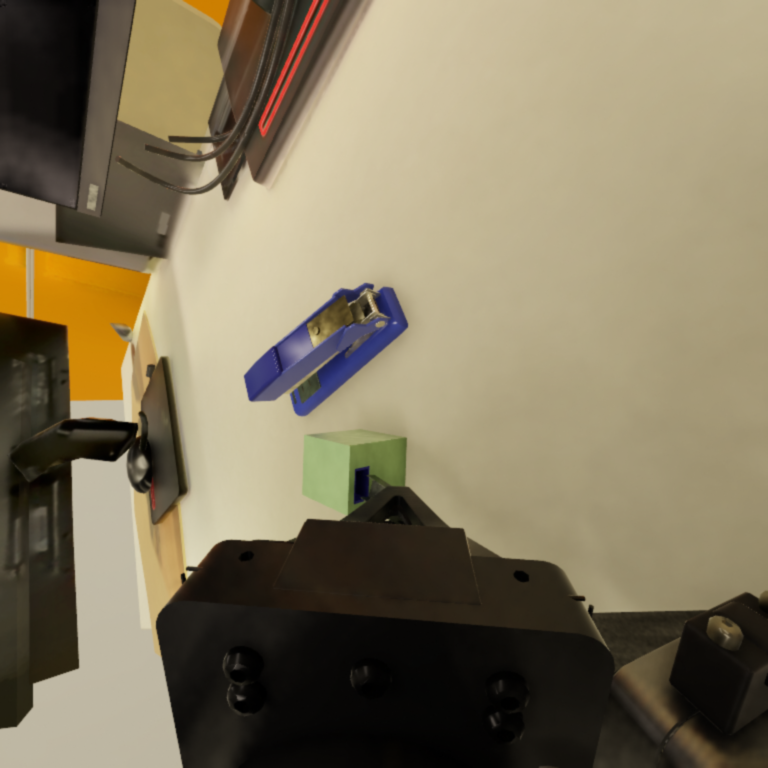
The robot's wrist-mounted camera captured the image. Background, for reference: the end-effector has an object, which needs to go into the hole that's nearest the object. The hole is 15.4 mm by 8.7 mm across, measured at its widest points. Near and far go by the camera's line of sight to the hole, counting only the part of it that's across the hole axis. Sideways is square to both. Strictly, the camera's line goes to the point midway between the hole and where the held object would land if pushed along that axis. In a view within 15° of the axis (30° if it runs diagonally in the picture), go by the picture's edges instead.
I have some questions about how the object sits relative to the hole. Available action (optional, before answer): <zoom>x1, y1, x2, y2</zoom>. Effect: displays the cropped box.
<zoom>320, 430, 420, 530</zoom>
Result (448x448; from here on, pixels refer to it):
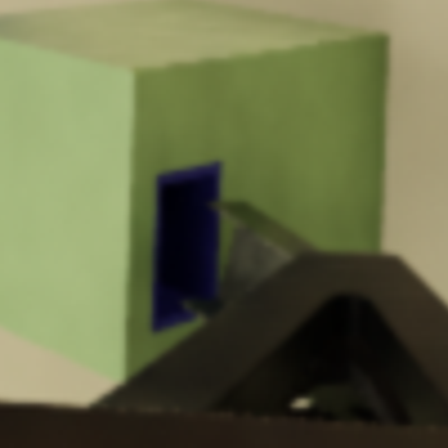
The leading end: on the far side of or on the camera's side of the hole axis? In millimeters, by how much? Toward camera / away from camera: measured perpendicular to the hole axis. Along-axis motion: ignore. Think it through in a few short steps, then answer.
Leading end at [213, 252], hole at [187, 245]
Gap along the axis ≈ 4.0 mm
Pushed straight in, it lands at [189, 243]
Its miss has a component of 1.9 px away from the camera
Scale that way ≈ 6.09 px/mm
Offset = 1.9 / 6.09 = 0.3 mm
Final answer: far side, 0.3 mm
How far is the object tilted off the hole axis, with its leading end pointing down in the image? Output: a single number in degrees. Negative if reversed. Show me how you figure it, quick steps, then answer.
Leading end at [213, 252]
10 mm back along its center line: [268, 290]
If it were straight, that would be at [275, 273]
The difference has a component of 18.2 px down in the image
At about 9.57 px/mm, that's 18.2 / 9.57 = 1.9 mm
Its rear end leans asin(1.9 / 10) = 11° that way, so its leading end points up in the image
Final answer: -11
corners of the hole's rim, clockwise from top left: [161, 185], [216, 173], [212, 303], [156, 320]
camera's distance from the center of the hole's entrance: 18.4 cm
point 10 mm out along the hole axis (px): [247, 266]
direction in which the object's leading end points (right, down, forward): [-0.64, -0.19, 0.75]
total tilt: 11 degrees
